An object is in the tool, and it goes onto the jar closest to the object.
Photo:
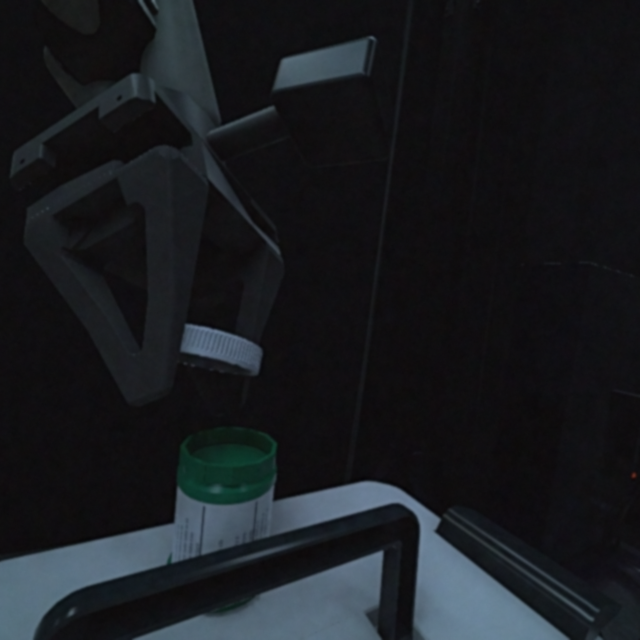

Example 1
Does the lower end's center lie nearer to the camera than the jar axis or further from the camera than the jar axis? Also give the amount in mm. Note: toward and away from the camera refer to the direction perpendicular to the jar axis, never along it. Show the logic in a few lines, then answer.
Lower end at (204, 362), jar at (230, 444)
Gap along the axis ≈ 29.7 mm
Pushed straight on, it lands at (197, 439)
Its miss has a component of 5.6 px further from the camera
Scale that way ≈ 1.1 px/mm
Offset = 5.6 / 1.1 = 5.1 mm
So: Further, 5.1 mm

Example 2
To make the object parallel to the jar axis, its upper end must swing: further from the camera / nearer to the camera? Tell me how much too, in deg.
Nearer, 19°

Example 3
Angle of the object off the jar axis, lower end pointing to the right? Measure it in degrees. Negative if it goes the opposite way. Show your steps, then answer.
Lower end at (204, 362)
10 mm back along its center line: (211, 337)
If it were straight, that would be at (206, 336)
The difference has a component of 4.6 px to the right
At about 2.74 px/mm, that's 4.6 / 2.74 = 1.7 mm
Its upper end leans asin(1.7 / 10) = 10° that way, so its lower end points to the left
So: -10
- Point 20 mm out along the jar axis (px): (235, 392)
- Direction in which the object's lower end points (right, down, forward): [-0.18, 0.94, -0.29]
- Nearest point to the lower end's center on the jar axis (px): (237, 367)
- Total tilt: 21°
